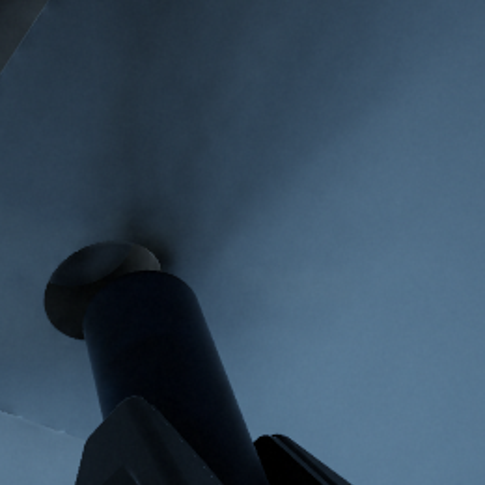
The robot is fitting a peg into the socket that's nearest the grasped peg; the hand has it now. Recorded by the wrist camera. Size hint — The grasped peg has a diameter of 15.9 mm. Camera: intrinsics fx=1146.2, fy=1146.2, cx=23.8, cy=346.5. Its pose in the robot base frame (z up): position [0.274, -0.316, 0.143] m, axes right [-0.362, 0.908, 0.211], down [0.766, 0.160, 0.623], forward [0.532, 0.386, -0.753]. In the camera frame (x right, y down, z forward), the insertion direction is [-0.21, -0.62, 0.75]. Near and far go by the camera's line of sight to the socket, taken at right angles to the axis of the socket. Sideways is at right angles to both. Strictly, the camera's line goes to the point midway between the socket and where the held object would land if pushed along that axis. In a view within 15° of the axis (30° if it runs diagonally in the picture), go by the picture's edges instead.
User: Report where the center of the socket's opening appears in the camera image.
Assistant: (104, 292)

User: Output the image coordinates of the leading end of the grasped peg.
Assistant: (141, 319)

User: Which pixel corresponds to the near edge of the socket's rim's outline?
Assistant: (83, 248)

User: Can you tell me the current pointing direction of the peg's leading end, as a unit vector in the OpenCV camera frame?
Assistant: [-0.08, -0.56, 0.82]

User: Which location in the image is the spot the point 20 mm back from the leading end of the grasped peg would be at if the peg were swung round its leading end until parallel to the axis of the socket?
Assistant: (188, 419)

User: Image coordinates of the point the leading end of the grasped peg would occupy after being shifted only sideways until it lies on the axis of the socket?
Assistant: (120, 328)

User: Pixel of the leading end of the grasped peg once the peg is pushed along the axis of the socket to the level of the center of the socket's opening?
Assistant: (124, 283)

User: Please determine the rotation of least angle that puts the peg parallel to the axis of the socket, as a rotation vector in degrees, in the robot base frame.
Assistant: [-9, 2, 0]

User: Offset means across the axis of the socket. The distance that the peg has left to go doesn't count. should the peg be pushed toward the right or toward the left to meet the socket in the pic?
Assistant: toward the left

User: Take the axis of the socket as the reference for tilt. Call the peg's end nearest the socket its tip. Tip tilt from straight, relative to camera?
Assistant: 8° away from the camera.

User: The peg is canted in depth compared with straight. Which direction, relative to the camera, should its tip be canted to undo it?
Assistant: Toward the camera

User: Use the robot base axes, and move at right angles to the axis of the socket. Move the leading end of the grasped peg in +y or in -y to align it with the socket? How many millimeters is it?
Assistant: -y, 2.3 mm

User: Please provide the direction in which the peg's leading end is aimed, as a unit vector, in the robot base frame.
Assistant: [0.03, 0.15, -0.99]

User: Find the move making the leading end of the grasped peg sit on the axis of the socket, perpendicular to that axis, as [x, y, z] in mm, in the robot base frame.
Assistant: [2.1, -2.3, 0.0]

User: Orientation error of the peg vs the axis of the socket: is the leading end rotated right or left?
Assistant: right

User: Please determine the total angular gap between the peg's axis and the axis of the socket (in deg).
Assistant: 9°
